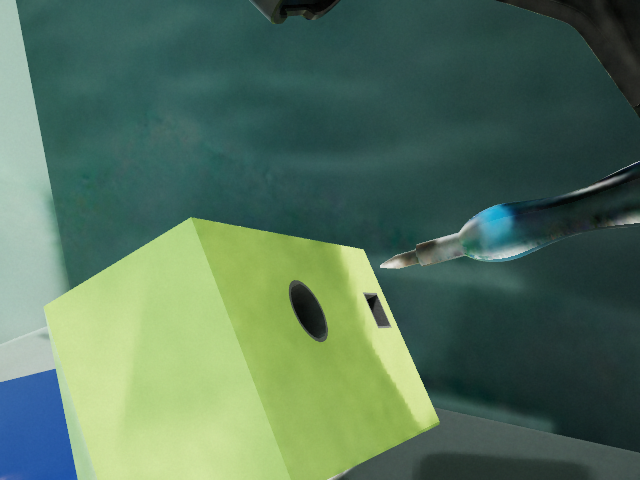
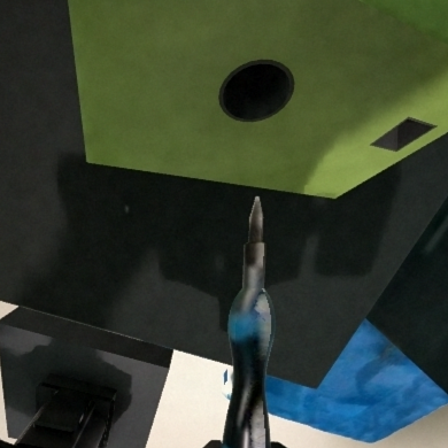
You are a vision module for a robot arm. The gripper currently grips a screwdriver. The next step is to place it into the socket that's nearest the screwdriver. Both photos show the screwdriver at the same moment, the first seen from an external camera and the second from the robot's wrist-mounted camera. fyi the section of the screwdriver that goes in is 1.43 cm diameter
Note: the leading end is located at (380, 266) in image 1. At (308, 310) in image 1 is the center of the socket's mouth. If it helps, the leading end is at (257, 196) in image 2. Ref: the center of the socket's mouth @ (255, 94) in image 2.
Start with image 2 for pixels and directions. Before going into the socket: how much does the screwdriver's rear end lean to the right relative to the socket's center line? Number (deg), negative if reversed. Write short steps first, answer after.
Leading end at (257, 196)
50 mm back along its center line: (248, 374)
If it were straight, that would be at (263, 382)
The difference has a component of 15.5 px to the left
At about 3.29 px/mm, that's 15.5 / 3.29 = 4.7 mm
Its rear end leans asin(4.7 / 50) = 5° that way, so its leading end points to the right
=> -5

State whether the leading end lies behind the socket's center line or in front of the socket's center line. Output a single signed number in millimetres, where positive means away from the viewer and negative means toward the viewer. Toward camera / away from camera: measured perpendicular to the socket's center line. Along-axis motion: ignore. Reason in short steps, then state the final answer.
Image 2: leading end at (257, 196), socket at (255, 94)
Image 1: leading end at (380, 266), socket at (308, 310)
Let g be the gap along the axis, d the offset away from image 2's camera, and s the offset to the right in image 2
s ≈ -0.5 mm
In image 2 it looks 19.3 mm out along the axis: 0.81 g + 0.58 d = 19.3
In image 1 it looks -1.8 mm across the axis (down is positive): 0.94 d - 0.33 s = -1.8
Solving: g = 25.3 mm, d = -2.1 mm
=> -2.1

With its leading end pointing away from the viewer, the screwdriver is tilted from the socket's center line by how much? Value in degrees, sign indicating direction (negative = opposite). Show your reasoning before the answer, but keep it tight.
If it were straight, the screwdriver would be seen about 67° from end-on
It's seen about 78° from end-on
Its rear end leans 78 - 67 = 11° away from the viewer, so its leading end points toward the viewer
=> -11

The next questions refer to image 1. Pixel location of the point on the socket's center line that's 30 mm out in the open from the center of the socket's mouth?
(399, 263)

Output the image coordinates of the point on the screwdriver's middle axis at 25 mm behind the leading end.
(469, 242)

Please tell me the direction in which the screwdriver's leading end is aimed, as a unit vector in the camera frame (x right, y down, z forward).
[-0.89, 0.26, 0.38]

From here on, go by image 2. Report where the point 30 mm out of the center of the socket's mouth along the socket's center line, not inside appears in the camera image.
(259, 219)

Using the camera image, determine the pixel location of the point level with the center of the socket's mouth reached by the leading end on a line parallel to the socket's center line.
(253, 88)

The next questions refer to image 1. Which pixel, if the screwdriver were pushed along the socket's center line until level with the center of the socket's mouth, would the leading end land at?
(304, 305)

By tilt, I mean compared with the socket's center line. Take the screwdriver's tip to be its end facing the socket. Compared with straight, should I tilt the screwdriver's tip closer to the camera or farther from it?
Closer to the camera.

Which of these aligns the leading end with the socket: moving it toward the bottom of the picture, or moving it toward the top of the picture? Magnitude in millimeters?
1.8 mm down

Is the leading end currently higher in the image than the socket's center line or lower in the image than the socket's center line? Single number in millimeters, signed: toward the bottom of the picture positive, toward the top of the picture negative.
-1.8
